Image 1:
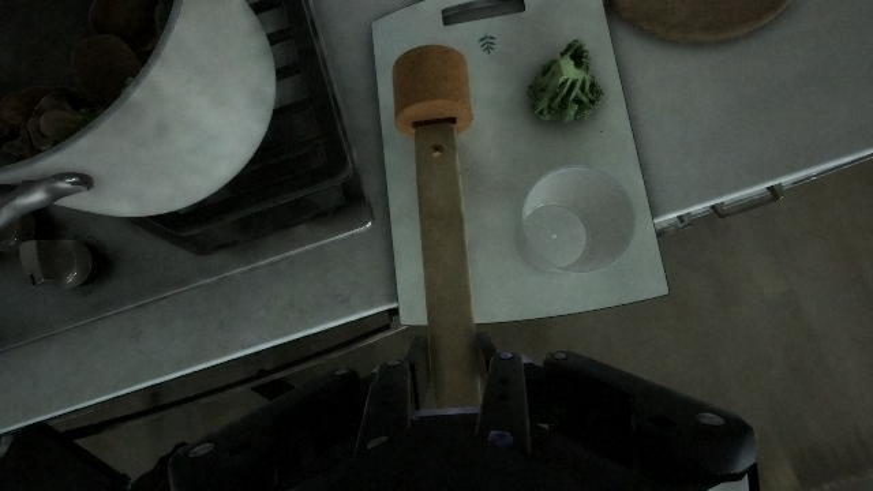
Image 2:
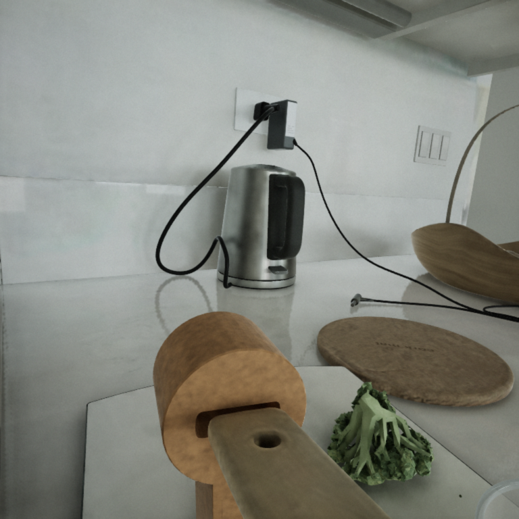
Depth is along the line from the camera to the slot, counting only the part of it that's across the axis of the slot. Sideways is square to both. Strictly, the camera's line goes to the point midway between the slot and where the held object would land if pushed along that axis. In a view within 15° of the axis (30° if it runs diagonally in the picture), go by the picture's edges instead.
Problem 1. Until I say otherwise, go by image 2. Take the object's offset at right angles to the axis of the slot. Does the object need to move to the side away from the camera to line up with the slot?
Yes
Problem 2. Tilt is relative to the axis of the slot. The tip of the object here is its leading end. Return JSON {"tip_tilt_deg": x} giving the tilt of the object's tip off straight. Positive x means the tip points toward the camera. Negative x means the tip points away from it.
{"tip_tilt_deg": -7.6}
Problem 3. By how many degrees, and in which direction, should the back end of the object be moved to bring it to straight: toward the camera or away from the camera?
7.6°, away from the camera
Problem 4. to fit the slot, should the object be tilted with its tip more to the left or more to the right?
right
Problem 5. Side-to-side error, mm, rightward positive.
1 mm
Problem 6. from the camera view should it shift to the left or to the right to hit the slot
to the left
